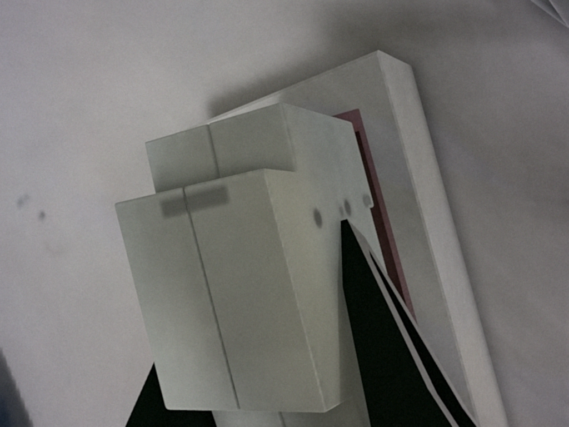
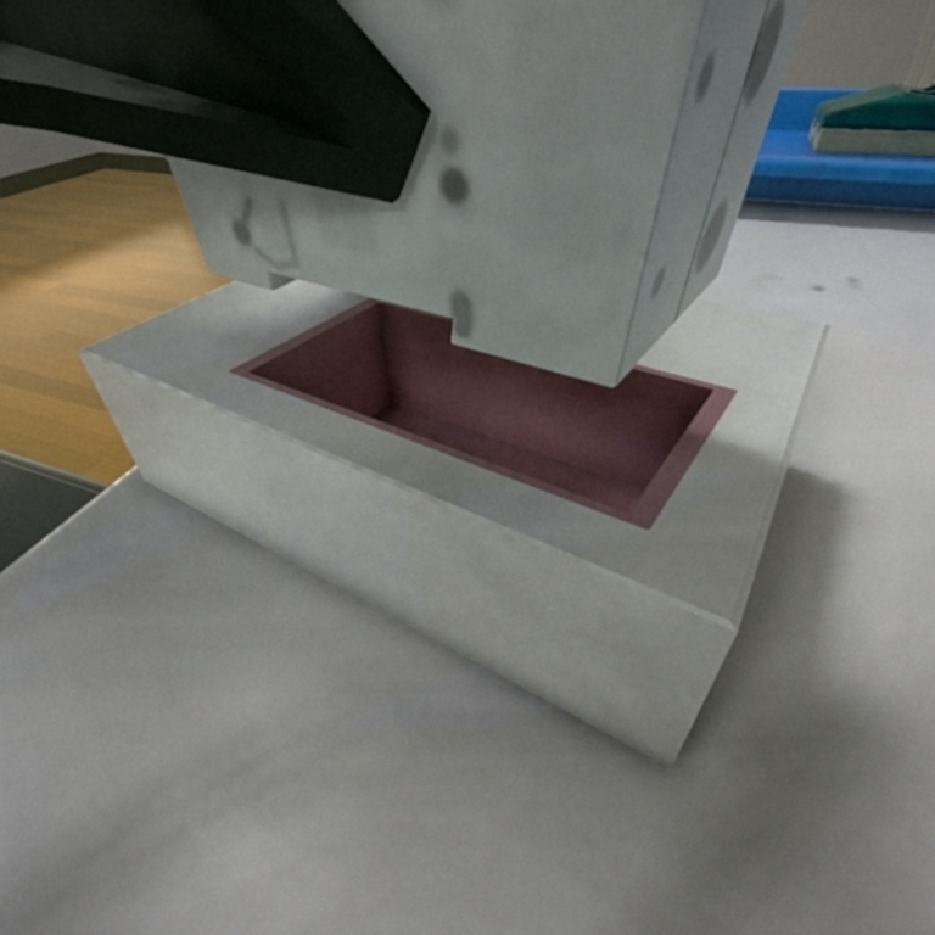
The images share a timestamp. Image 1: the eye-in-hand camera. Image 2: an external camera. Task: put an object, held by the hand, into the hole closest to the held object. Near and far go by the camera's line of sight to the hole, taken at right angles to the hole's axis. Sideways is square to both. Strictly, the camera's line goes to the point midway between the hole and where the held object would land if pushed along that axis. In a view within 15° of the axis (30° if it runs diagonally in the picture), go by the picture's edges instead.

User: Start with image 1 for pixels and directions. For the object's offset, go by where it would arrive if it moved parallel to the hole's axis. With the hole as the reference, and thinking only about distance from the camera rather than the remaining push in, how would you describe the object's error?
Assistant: Closer to the camera than the target
